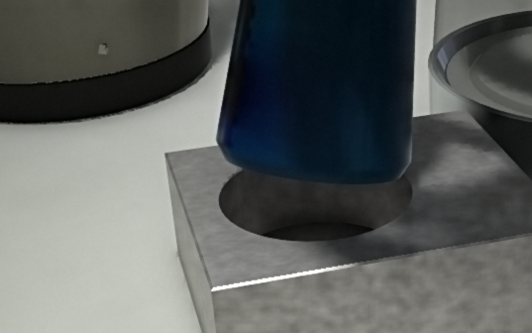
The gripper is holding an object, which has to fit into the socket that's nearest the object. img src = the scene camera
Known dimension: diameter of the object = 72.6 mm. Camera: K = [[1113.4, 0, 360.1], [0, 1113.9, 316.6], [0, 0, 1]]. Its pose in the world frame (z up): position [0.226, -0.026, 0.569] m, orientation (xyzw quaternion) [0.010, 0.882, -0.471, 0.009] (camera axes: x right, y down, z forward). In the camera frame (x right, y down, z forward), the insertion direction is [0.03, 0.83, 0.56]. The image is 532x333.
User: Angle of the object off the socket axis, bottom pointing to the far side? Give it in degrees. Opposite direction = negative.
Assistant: -15

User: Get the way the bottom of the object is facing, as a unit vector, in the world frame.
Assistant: [0.14, 0.27, -0.95]

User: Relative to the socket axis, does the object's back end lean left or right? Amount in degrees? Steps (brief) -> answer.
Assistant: Bottom at (312, 164)
50 mm back along its center line: (326, 26)
If it were straight, that would be at (305, 33)
The difference has a component of 22.3 px right
At about 2.83 px/mm, that's 22.3 / 2.83 = 7.9 mm
Its back end leans asin(7.9 / 50) = 9° that way, so its bottom points left
=> right, 9°

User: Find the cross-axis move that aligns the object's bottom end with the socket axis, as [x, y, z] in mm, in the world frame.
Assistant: [-0.6, 0.0, 0.0]

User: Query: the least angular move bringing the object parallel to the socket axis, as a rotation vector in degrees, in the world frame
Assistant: [-16, 8, 0]

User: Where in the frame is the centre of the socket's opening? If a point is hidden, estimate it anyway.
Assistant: (315, 193)

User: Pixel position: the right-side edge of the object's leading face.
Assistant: (402, 173)

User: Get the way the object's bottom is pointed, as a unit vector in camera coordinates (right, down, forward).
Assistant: [-0.12, 0.94, 0.31]

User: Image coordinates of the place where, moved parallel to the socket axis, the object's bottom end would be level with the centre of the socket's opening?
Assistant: (314, 193)

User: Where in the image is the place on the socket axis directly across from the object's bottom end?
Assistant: (314, 164)
